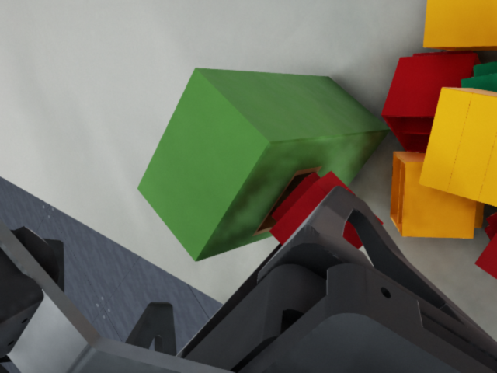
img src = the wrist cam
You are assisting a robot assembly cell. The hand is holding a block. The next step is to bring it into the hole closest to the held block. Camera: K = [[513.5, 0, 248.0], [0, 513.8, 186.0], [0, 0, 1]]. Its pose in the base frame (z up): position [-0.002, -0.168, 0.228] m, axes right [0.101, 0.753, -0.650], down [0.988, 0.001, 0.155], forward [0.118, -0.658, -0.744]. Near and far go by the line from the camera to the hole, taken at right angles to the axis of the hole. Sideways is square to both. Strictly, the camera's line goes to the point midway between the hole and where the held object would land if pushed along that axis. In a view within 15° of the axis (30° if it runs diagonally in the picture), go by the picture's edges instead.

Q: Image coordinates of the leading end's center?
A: [292, 193]
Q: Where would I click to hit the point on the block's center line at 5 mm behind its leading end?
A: [300, 202]
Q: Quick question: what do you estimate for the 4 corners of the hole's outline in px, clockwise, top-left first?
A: [295, 175], [317, 171], [279, 224], [257, 231]
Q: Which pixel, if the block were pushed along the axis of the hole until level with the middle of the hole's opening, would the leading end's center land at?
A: [287, 188]
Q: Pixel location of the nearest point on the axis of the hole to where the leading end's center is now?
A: [291, 206]
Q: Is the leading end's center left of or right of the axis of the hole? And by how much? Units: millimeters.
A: 4 mm right
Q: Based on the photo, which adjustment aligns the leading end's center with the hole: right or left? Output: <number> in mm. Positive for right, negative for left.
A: -4
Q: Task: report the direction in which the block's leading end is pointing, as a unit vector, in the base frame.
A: [-0.75, -0.63, 0.20]
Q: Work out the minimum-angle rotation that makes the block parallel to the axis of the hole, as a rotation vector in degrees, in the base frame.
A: [8, -8, 7]
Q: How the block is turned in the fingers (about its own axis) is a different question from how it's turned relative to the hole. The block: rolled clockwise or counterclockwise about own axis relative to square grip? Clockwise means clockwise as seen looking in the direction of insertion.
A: counterclockwise
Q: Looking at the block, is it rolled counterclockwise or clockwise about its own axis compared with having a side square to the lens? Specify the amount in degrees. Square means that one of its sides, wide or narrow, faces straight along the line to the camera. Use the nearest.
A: 33° counterclockwise
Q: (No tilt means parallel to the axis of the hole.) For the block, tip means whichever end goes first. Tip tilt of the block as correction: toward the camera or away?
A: As correction, the tip should be tilted 14° away from the camera.
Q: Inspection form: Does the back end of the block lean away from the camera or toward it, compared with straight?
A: The back end leans 14° away from the camera.
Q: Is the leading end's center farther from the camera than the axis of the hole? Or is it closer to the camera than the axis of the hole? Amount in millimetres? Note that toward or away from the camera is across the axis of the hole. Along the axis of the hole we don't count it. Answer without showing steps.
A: 11 mm closer
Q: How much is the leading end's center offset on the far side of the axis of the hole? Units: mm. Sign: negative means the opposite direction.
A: -11
